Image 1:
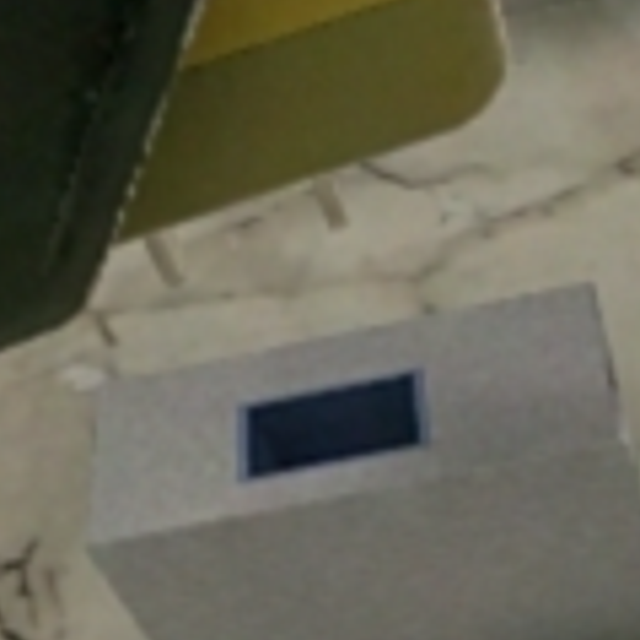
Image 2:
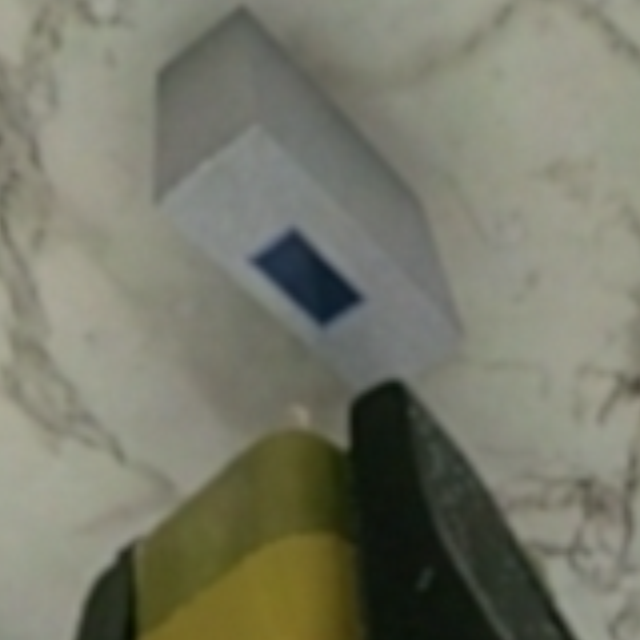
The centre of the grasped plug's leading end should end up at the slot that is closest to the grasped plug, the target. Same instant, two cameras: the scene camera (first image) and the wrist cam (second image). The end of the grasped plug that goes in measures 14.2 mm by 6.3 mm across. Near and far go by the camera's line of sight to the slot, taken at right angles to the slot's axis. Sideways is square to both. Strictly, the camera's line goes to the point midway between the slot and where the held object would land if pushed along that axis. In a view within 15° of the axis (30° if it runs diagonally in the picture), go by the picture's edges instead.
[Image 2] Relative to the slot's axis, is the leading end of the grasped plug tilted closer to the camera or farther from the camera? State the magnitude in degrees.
Closer, 1.5°
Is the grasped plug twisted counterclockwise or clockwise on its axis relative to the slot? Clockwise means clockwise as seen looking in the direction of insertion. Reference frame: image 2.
Counterclockwise
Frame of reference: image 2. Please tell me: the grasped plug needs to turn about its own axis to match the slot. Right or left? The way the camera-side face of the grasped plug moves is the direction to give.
Right
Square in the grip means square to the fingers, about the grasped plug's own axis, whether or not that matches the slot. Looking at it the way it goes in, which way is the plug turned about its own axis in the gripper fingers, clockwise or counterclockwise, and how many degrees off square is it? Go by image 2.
8.7° counterclockwise
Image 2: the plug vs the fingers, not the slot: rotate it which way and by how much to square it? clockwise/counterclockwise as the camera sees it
clockwise, 8.7°
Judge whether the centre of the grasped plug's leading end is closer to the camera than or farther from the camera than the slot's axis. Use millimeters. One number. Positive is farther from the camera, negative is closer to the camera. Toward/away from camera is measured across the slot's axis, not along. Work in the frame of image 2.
1.8
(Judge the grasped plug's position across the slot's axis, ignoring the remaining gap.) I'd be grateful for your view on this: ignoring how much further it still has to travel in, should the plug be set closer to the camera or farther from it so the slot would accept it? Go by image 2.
closer
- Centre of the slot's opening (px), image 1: [331, 425]
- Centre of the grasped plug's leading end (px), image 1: [256, 241]
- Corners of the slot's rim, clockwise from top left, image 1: [246, 406], [413, 372], [420, 444], [246, 479]
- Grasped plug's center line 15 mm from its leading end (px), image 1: [197, 104]
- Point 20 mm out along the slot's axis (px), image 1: [265, 283]
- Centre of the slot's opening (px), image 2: [308, 280]
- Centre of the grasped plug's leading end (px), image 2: [328, 436]
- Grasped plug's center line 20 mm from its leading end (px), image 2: [352, 578]
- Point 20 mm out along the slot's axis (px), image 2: [326, 384]
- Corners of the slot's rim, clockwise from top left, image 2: [249, 261], [294, 229], [365, 298], [321, 327]
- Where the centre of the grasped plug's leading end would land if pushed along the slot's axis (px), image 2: [305, 291]
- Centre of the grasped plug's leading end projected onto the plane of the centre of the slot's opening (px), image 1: [345, 437]
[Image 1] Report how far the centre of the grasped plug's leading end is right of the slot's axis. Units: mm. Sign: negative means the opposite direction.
0.7
